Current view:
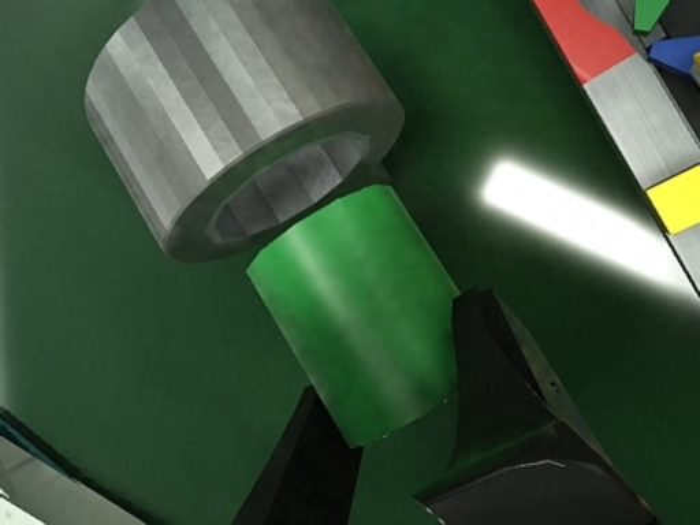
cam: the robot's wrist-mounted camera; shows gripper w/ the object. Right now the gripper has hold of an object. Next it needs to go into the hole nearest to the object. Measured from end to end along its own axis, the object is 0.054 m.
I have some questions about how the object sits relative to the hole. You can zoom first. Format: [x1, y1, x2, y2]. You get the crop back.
[0, 95, 430, 525]
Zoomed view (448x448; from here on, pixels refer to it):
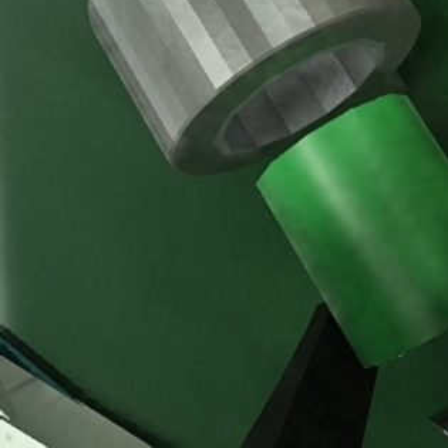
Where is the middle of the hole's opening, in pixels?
[302, 100]
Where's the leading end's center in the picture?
[332, 143]
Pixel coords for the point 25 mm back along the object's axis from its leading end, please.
[380, 221]
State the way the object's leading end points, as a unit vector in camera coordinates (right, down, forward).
[-0.52, -0.84, 0.13]
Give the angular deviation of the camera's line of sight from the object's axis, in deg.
78
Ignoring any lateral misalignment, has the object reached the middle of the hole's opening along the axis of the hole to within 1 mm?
No
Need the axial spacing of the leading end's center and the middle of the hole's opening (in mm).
13.2
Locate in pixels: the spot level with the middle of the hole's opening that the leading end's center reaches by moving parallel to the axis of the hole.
[308, 103]
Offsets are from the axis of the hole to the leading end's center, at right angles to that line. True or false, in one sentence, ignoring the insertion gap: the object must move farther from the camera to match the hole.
False, it must not move farther from the camera.
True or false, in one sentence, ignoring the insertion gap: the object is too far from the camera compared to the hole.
True, it is too far from the camera.
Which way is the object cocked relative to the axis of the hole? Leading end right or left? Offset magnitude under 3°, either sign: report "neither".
neither
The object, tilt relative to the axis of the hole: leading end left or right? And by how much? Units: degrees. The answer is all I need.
0°
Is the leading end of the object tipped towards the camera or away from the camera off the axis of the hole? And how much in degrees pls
0°
